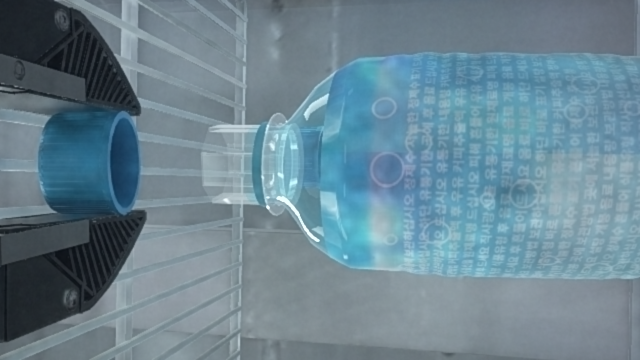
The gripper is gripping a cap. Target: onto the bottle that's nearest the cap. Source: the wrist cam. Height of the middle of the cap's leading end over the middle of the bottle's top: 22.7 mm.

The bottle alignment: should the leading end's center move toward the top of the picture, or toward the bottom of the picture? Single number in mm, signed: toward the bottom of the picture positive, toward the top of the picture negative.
-0.3
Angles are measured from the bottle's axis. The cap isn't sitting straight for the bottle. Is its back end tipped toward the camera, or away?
Toward
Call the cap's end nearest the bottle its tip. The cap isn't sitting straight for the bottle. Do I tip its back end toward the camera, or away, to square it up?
Away
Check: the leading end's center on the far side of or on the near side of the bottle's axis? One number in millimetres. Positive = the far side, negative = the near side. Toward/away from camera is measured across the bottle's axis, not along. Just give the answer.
-16.0
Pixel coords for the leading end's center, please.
[126, 163]
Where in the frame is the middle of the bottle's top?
[216, 163]
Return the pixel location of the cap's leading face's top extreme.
[125, 110]
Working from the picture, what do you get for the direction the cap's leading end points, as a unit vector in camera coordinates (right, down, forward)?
[1.00, -0.01, 0.03]
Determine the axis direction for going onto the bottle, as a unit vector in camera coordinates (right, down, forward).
[0.98, 0.02, -0.20]
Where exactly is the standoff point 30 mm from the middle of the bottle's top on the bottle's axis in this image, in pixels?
[131, 162]
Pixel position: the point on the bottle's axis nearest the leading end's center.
[151, 162]
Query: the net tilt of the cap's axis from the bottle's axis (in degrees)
13 deg
